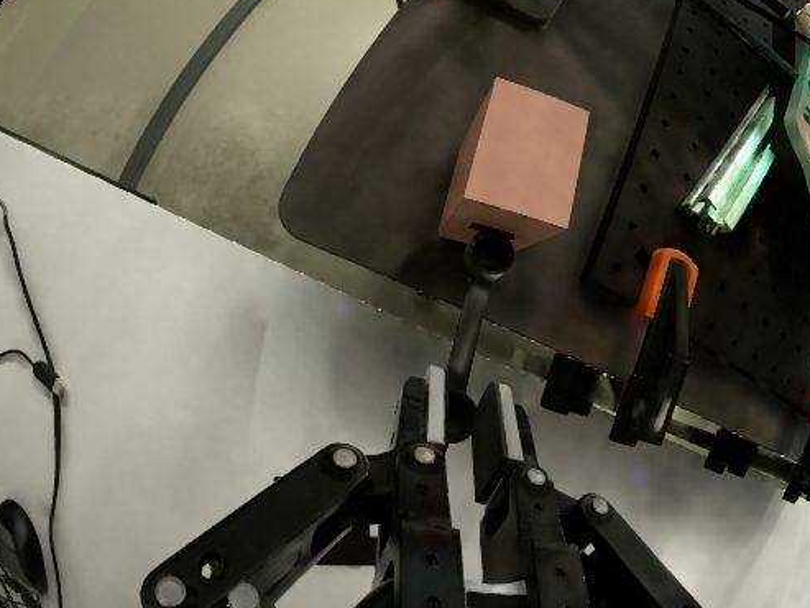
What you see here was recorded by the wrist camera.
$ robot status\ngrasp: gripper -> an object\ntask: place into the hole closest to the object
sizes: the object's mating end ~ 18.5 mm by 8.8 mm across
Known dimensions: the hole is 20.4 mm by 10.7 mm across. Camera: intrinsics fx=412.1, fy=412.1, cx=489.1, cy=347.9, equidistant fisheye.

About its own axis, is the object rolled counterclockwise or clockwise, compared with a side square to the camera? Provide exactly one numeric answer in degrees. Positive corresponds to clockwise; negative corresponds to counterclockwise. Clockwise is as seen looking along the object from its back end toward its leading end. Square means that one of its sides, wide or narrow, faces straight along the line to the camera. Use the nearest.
+14
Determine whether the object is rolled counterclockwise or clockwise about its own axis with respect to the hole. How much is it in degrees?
Clockwise, 2 degrees
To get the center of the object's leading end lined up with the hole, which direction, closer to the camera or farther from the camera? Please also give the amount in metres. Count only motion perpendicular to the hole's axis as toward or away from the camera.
Can't tell exactly from this view: probably between 0.0070 m closer and 0.0050 m farther. I'd look again from closer, or from another side.
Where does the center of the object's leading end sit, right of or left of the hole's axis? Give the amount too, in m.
0.0000 m
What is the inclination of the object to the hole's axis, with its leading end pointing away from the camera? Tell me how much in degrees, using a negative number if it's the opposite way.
+14
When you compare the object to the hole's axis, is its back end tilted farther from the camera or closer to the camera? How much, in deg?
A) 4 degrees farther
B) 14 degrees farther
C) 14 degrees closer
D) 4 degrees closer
C
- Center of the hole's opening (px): (494, 231)
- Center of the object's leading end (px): (493, 235)
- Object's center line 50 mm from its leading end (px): (466, 353)
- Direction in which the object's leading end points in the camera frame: [0.21, -0.96, 0.21]
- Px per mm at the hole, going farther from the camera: 0.6
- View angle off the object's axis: 63 degrees
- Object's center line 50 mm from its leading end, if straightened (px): (466, 355)
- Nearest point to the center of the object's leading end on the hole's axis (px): (493, 235)
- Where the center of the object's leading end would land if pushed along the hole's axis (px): (494, 231)
